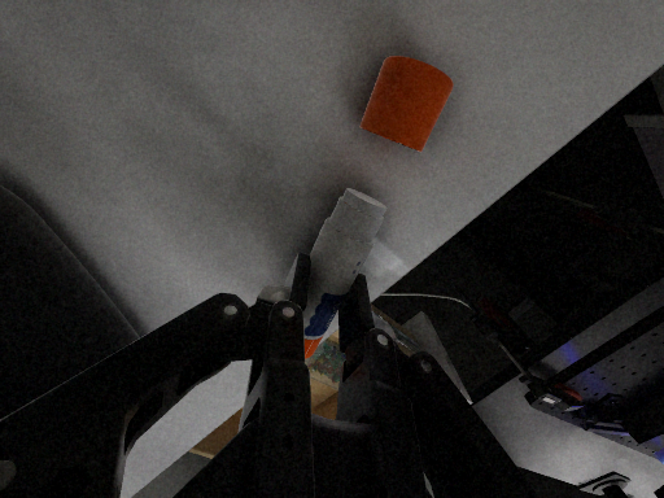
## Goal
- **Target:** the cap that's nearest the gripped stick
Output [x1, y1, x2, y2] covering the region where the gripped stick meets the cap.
[230, 100, 500, 370]
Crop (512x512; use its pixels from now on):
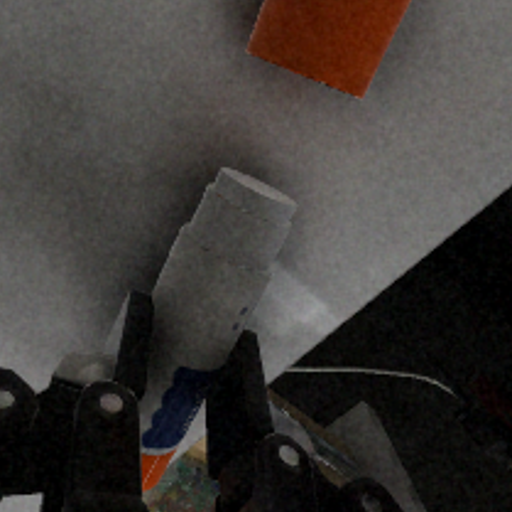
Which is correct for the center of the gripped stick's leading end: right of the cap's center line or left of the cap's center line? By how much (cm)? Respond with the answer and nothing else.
0.08 cm right
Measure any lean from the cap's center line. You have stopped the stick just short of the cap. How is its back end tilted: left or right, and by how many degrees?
Left, 3°
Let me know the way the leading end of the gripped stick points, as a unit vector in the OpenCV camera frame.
[0.41, -0.84, -0.36]
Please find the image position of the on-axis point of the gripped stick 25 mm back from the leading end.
(216, 272)
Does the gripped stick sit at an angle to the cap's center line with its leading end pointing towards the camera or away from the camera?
Away
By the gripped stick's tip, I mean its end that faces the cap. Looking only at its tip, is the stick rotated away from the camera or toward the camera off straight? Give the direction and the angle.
Away from the camera, 5°
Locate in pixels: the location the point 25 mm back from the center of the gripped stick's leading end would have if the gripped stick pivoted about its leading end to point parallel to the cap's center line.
(222, 271)
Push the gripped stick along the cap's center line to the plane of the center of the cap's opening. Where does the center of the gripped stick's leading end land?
(306, 77)
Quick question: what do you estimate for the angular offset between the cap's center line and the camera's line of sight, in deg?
89
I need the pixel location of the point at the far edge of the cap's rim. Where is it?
(303, 76)
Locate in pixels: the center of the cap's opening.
(303, 75)
